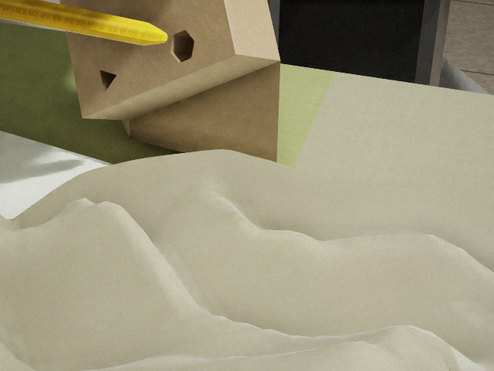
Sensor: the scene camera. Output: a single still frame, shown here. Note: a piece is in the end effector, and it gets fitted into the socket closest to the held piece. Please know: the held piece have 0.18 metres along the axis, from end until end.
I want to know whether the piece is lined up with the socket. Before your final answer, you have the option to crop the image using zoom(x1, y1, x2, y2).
zoom(90, 0, 230, 140)
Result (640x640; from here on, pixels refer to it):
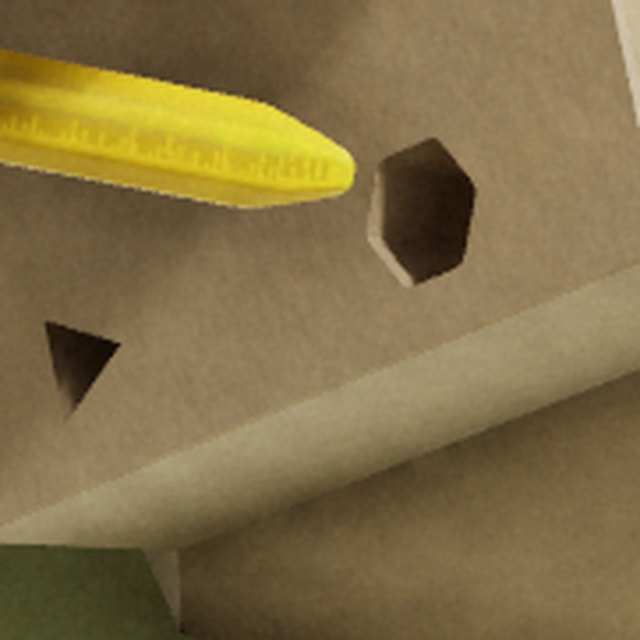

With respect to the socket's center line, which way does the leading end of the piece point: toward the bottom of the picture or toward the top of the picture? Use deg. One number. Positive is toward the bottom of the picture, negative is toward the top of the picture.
+2.1

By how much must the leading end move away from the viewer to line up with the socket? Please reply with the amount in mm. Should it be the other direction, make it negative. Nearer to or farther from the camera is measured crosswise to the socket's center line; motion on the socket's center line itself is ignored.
-1.9

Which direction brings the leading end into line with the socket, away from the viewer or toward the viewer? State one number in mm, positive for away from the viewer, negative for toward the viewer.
-1.9

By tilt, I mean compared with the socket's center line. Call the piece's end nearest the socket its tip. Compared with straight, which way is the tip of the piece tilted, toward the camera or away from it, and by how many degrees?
Toward the camera, 14.0°
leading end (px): (345, 174)
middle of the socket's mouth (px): (420, 212)
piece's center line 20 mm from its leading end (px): (119, 129)
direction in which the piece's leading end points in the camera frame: [0.76, 0.06, 0.65]
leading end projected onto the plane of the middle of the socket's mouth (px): (405, 183)
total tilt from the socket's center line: 14.1°
